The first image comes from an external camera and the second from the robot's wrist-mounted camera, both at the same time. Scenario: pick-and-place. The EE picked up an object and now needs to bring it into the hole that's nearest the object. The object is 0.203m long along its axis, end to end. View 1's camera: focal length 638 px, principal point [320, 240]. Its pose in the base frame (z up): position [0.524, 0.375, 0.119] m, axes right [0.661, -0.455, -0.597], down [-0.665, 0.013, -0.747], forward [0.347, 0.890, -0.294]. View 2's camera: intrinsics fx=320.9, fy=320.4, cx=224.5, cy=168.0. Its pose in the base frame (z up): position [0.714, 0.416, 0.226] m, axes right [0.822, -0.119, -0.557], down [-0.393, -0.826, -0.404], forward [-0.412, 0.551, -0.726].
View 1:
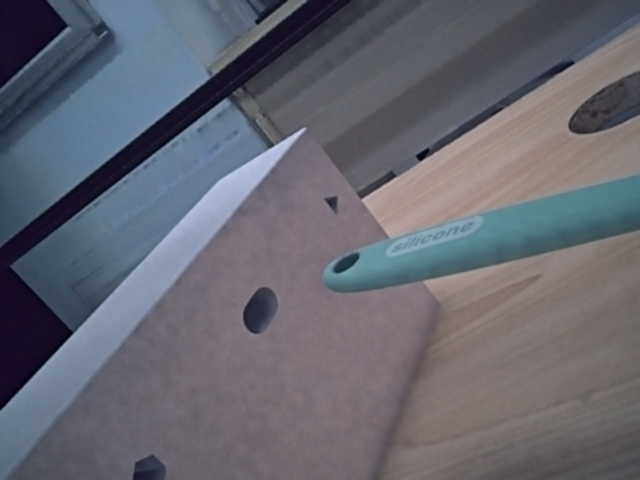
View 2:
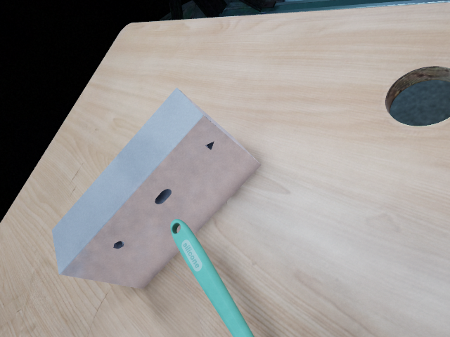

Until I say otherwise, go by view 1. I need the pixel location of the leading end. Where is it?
[327, 277]
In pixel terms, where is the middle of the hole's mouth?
[260, 310]
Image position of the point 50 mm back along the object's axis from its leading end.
[517, 231]
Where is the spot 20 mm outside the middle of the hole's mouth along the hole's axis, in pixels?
[310, 291]
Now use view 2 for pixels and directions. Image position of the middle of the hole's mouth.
[163, 196]
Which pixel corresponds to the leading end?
[173, 221]
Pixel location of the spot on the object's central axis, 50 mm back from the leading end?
[208, 277]
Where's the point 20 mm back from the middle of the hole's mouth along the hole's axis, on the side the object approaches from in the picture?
[172, 213]
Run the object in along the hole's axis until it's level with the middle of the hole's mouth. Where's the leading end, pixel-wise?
[160, 196]
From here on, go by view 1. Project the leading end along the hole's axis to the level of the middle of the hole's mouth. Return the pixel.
[253, 305]
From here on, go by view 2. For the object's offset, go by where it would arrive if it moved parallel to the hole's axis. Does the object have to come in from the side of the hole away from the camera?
No
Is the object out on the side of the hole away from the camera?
No
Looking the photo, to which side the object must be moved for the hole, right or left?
Right
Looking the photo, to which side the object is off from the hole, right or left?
Left
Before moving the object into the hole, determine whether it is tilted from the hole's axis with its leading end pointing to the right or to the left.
Left
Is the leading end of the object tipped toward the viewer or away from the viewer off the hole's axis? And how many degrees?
Toward, 6°
